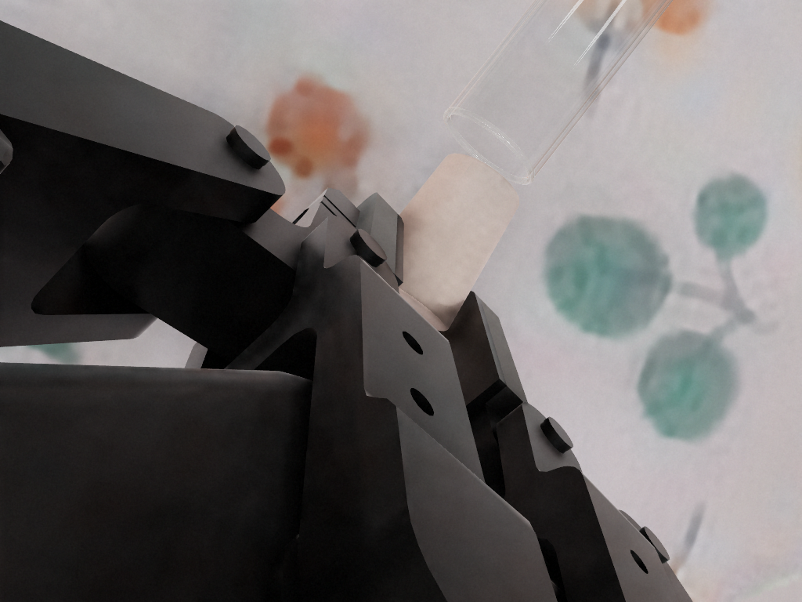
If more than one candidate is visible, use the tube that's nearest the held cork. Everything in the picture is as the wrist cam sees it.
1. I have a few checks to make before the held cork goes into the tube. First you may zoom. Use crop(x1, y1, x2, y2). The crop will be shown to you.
crop(320, 40, 590, 310)
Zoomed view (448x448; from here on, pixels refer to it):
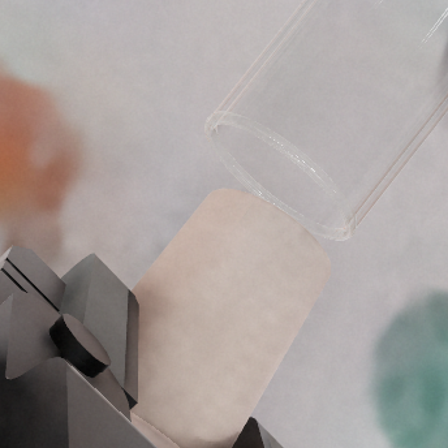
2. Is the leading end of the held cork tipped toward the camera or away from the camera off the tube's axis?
away
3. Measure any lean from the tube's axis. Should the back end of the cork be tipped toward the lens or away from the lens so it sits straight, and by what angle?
Away from the lens, 6°
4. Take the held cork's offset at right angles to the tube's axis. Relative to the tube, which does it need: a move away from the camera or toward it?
toward
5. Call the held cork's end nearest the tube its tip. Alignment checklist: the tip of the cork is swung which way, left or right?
left
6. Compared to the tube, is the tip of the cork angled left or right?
Left.
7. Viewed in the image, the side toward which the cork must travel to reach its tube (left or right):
Left
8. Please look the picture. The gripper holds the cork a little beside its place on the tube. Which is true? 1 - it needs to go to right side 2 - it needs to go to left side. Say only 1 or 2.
2
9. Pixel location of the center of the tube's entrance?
[276, 181]
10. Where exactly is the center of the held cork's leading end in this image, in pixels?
[271, 233]
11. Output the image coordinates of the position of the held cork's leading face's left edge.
[210, 190]
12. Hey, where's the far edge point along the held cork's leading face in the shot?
[255, 252]
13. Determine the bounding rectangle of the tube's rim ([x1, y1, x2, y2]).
[211, 127, 342, 234]
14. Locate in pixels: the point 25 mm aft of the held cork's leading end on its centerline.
[143, 419]
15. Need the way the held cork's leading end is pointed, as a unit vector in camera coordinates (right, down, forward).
[0.56, -0.81, 0.16]
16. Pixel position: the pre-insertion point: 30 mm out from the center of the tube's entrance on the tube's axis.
[101, 403]
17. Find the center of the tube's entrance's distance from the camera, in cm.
13.6 cm
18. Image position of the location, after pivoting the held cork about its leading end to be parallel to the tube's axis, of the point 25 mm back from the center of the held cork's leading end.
[129, 412]
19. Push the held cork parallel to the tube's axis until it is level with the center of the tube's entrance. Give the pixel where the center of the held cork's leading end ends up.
[290, 207]
